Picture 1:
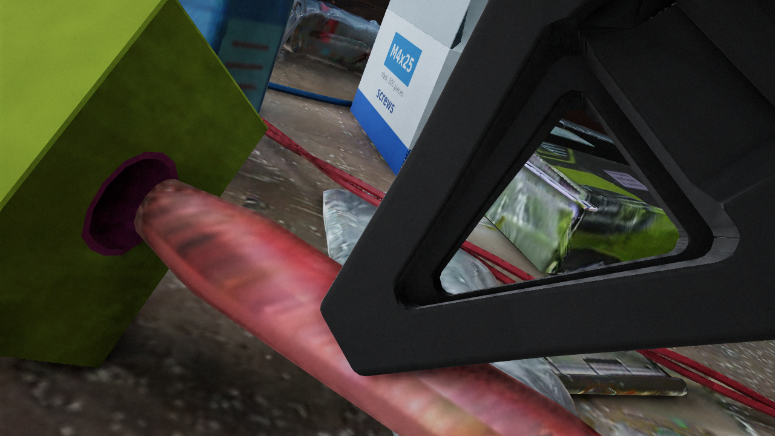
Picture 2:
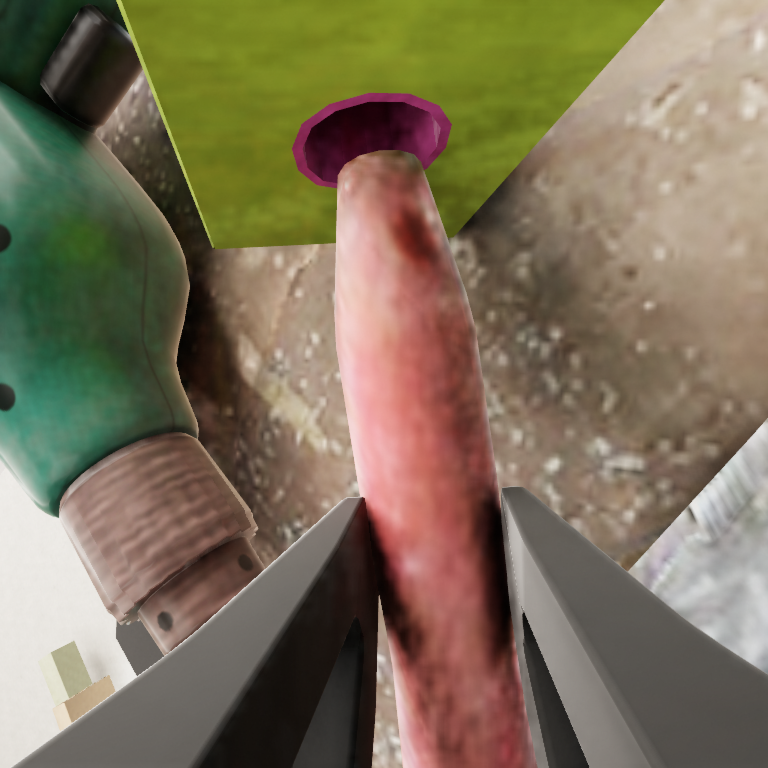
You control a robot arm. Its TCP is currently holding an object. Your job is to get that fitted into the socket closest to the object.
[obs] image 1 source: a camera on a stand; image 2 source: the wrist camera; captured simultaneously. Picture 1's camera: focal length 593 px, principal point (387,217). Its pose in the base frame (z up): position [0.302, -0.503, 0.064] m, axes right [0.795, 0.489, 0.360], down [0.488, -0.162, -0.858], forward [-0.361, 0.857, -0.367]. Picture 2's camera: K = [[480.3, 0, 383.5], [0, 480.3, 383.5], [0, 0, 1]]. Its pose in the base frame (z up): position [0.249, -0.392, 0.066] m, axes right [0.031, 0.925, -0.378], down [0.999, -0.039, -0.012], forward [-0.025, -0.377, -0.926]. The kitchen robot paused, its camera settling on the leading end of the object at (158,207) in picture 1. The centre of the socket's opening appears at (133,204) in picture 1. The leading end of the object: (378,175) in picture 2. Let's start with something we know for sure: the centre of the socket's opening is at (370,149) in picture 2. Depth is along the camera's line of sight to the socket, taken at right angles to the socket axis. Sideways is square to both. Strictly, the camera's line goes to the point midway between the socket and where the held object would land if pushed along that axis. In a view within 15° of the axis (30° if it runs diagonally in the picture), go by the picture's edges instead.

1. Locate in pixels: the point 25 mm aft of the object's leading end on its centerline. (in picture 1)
(249,267)

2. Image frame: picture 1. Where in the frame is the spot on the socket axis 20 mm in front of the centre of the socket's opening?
(204,249)

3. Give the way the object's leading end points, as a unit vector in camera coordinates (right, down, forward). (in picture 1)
[-0.83, -0.49, 0.26]

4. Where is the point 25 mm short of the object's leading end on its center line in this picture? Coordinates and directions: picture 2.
(402,343)

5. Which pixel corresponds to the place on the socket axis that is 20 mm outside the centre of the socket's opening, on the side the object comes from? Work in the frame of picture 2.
(387,278)

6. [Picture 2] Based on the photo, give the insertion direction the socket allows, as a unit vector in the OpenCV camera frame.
[-0.13, -0.99, 0.06]

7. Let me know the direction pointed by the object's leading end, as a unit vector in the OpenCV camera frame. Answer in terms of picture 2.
[-0.14, -0.99, 0.04]

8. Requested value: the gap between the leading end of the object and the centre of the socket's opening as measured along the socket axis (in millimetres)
5 mm

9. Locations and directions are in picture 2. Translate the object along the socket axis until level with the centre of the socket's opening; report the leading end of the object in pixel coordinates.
(374,140)

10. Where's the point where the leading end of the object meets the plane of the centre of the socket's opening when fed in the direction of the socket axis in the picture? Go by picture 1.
(140,195)

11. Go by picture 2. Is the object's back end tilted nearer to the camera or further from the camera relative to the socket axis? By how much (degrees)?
Further, 1°

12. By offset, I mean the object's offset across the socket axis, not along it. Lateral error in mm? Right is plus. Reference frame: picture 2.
1 mm

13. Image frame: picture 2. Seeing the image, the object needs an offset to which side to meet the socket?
The left

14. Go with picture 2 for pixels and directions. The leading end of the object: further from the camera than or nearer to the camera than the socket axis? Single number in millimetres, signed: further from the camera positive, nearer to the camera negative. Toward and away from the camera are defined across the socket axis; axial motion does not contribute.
-2

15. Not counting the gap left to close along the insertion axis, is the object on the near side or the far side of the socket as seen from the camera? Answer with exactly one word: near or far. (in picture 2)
near

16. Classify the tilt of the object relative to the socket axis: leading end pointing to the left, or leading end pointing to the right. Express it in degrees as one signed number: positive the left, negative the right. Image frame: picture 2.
1

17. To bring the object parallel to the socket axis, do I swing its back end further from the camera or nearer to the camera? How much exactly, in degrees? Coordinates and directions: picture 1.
Nearer, 1°
